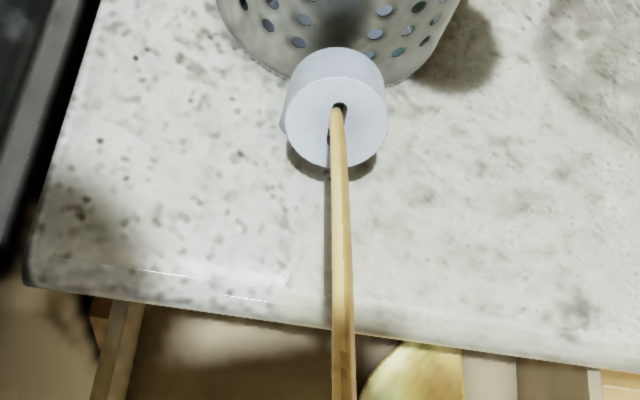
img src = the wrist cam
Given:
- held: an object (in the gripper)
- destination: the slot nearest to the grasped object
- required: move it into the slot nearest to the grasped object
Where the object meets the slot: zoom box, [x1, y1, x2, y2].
[210, 30, 400, 220]
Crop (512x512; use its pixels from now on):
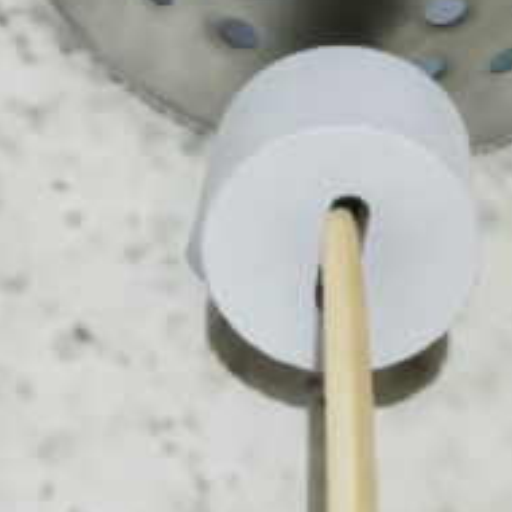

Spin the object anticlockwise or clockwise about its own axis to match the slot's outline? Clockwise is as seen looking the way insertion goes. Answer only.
clockwise

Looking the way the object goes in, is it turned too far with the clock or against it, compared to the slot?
Against it

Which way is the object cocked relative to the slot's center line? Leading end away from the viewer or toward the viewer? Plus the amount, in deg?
0°

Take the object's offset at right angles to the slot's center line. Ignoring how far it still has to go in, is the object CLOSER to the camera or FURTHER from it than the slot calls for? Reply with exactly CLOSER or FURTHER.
CLOSER

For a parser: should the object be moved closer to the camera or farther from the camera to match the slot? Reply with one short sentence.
It should be moved farther from the camera.

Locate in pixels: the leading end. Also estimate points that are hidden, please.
(344, 250)

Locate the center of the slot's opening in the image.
(341, 256)

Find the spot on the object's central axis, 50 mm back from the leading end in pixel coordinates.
(343, 452)

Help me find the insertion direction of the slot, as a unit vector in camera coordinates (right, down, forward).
[0.02, -0.57, 0.82]

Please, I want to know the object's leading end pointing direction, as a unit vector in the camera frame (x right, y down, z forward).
[0.02, -0.58, 0.82]

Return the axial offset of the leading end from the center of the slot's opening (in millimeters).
2.9 mm

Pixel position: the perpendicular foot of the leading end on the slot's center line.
(341, 266)

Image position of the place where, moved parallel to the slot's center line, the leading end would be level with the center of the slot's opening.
(344, 240)

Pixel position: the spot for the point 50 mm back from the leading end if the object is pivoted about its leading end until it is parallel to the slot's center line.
(345, 450)

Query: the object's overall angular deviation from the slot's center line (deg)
0°
